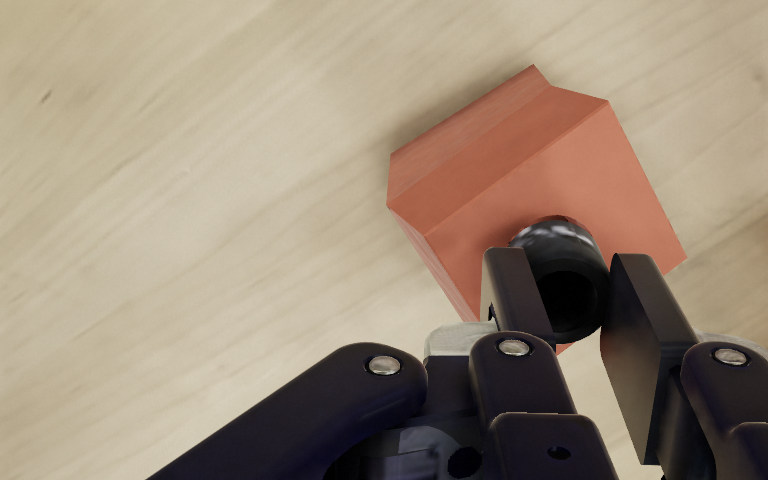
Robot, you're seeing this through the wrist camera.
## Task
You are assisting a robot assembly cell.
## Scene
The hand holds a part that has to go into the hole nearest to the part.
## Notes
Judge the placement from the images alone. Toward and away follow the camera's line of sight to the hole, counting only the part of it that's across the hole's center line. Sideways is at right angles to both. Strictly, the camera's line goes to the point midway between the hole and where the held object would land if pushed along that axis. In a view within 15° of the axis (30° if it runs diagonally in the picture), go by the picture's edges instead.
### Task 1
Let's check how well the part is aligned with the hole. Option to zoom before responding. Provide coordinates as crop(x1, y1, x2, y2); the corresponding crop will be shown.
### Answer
crop(390, 120, 660, 390)
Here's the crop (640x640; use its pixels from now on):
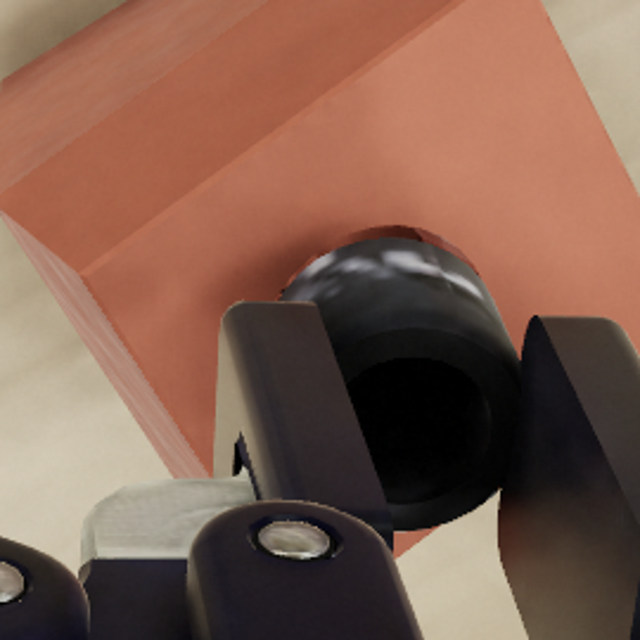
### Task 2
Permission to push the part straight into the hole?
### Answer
Not yet. Swing the part's back end 16° toward the top of the picture and 13° away from the viewer, pivoting on its leading end. Move the part 4 mm away from the viewer. Then push it straight in.
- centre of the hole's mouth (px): (376, 350)
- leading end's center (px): (382, 345)
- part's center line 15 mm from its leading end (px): (404, 422)
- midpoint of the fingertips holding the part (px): (410, 416)
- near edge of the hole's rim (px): (281, 287)
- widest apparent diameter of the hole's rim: 261 px
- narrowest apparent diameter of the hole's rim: 217 px
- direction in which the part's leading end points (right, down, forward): [0.05, -0.39, 0.92]
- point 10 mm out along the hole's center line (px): (429, 385)
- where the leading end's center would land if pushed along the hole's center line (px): (346, 321)
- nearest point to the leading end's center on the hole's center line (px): (412, 374)
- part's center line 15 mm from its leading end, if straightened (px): (467, 402)
